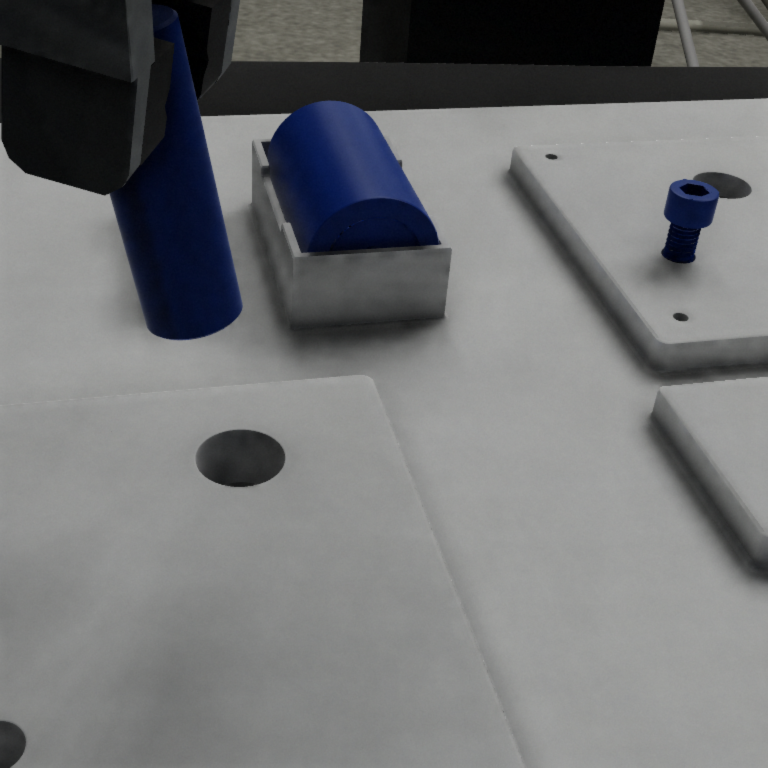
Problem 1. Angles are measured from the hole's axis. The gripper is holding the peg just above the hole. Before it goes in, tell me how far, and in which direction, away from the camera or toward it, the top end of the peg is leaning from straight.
3 degrees, away from the camera

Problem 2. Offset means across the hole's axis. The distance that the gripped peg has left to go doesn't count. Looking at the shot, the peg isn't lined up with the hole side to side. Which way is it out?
Left

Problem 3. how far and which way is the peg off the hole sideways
7 mm left

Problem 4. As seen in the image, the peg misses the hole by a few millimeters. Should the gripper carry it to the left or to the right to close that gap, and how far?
To the right, 7 mm

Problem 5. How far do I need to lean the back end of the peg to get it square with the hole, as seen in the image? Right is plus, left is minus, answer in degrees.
11°

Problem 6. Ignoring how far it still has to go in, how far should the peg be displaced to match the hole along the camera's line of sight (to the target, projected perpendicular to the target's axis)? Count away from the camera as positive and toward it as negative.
+8 mm

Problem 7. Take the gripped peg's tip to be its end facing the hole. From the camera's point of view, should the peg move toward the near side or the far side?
Toward the far side.
